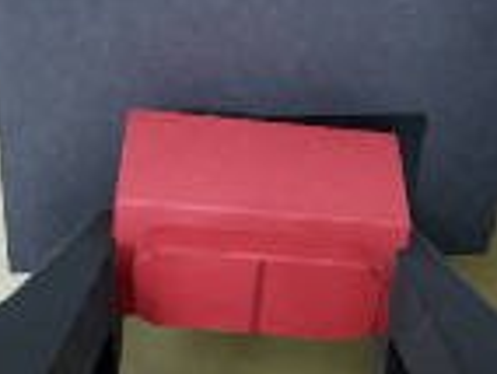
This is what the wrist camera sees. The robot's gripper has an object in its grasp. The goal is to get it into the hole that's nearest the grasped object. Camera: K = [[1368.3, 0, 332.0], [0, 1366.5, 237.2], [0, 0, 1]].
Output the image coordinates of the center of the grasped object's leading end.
(258, 176)

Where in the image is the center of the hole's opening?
(294, 170)

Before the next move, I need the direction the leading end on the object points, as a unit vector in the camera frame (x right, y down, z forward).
[-0.04, -0.57, 0.82]

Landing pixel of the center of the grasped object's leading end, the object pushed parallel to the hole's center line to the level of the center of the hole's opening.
(252, 149)

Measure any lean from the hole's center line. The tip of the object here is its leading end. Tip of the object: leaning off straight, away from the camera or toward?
Away

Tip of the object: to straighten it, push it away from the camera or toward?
Toward

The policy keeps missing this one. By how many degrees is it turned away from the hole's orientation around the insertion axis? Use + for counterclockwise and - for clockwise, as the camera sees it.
-3°

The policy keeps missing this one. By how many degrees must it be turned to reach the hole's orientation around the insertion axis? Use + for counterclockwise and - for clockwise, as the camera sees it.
3°

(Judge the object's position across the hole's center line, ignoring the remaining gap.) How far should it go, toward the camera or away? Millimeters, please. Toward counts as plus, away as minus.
-5 mm

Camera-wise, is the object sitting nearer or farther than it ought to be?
nearer

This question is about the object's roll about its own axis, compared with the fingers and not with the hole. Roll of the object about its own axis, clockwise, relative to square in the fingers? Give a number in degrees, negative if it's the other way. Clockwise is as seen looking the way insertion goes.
3

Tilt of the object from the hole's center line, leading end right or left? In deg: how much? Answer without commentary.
Right, 6°

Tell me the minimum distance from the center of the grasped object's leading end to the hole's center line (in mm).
6 mm
